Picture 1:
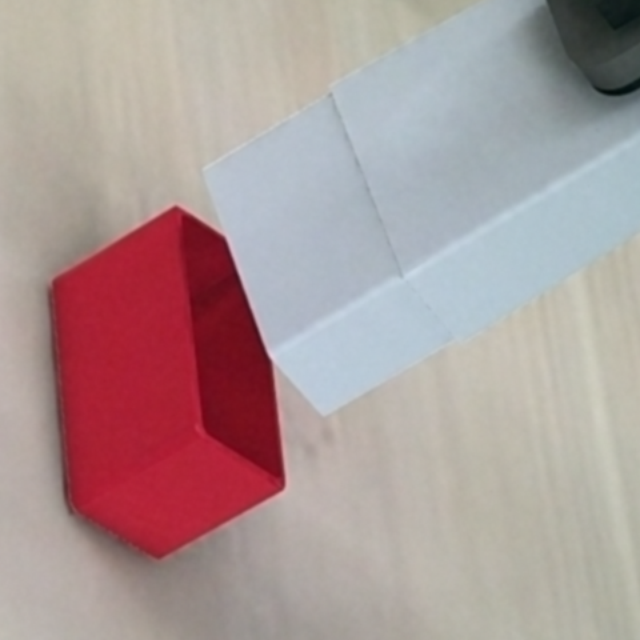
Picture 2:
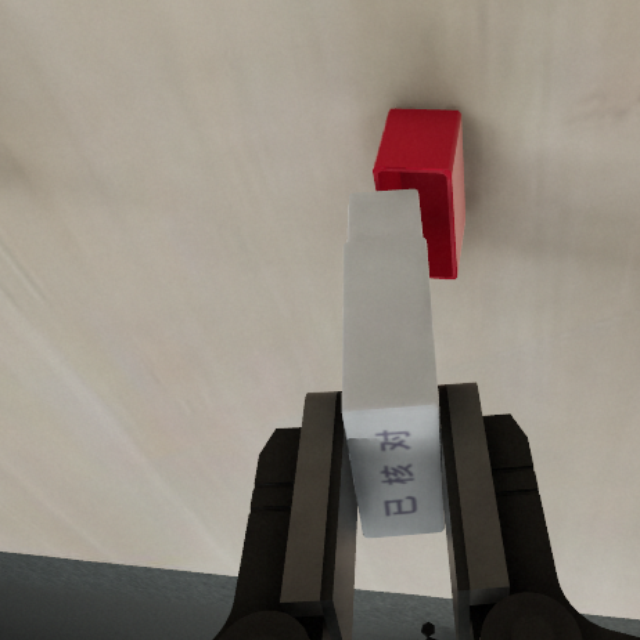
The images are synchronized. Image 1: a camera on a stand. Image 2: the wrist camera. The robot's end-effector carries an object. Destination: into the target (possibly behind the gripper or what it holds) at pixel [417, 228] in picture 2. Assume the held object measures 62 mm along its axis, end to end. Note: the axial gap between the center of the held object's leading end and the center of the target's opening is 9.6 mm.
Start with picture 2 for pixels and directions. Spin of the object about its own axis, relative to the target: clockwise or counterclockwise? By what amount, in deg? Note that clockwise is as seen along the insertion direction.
Clockwise, 1°

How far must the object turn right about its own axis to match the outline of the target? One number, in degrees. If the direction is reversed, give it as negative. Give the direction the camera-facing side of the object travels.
-1

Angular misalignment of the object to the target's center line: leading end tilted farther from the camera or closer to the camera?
Farther

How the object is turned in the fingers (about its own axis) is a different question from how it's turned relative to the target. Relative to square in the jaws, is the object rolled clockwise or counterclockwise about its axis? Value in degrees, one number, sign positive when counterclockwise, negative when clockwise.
0

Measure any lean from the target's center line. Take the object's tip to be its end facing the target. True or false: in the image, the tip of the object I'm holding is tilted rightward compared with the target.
False

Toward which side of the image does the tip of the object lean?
Left
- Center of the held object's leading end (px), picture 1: [262, 292]
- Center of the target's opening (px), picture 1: [230, 345]
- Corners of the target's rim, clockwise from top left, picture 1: [179, 209], [258, 262], [282, 483], [202, 432]
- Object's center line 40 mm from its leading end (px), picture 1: [536, 129]
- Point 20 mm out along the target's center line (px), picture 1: [353, 274]
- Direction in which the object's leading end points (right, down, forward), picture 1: [-0.84, 0.49, 0.23]
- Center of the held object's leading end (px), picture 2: [389, 255]
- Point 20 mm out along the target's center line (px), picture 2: [405, 293]
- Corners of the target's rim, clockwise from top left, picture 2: [376, 170], [447, 173], [453, 278], [392, 274]
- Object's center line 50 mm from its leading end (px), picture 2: [395, 421]
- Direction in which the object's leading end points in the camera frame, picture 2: [-0.07, -0.62, 0.78]
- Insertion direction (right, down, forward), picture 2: [0.13, -0.77, 0.63]
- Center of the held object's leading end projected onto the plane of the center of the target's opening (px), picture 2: [396, 226]
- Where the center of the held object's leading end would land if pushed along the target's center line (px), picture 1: [203, 326]

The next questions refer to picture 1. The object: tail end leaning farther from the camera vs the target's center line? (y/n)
Yes

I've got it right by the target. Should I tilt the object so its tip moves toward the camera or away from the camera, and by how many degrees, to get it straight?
Tip away from the camera, 17°
